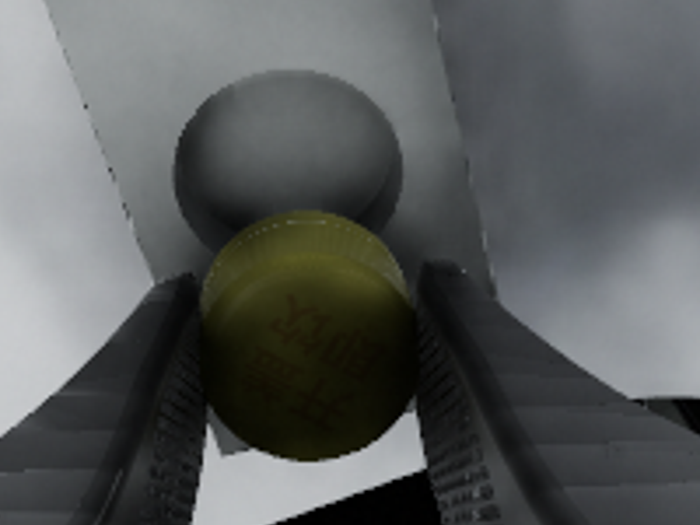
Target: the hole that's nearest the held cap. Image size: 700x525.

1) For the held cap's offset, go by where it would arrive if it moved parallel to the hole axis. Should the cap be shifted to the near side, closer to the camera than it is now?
Yes
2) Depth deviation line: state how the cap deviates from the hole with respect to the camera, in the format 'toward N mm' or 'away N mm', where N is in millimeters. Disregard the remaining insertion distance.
away 19 mm
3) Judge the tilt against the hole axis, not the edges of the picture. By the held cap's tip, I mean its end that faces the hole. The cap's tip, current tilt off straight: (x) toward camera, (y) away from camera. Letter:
y
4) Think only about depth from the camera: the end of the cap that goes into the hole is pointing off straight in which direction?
Away from the camera
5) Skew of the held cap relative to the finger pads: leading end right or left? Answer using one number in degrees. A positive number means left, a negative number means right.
+1
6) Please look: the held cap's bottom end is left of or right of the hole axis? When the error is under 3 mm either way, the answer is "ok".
ok
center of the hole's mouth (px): (288,177)
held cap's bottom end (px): (304,307)
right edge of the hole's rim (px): (403,167)
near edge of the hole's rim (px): (278,69)
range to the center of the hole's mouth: 12.7 cm
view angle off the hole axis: 27 deg
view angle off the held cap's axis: 26 deg
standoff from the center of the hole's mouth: 5 mm
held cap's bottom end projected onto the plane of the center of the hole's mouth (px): (302,287)
